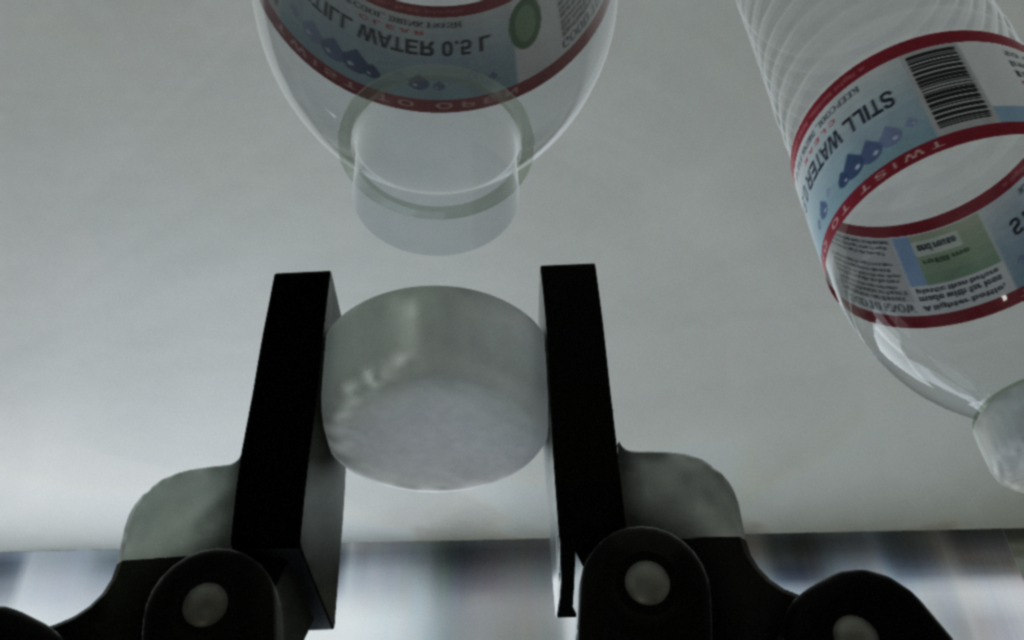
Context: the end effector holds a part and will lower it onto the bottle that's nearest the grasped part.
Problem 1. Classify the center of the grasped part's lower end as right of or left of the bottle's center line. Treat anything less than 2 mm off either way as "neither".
neither

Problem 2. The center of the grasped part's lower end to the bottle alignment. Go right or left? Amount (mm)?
Left, 0.3 mm

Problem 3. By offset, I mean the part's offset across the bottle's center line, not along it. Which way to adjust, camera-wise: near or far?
Near.

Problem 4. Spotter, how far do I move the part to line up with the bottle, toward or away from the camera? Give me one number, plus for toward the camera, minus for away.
+6.2 mm

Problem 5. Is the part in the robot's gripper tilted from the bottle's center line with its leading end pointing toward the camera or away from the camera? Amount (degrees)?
Away, 1°
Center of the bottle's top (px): [436, 198]
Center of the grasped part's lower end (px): [436, 359]
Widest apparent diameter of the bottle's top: 166 px
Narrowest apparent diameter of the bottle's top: 121 px
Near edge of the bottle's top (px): [436, 132]
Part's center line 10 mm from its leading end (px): [435, 426]
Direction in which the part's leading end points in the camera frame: [-0.04, -0.76, 0.65]
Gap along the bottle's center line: 22.5 mm
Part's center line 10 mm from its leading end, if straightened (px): [435, 426]
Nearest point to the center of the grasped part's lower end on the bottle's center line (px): [434, 328]
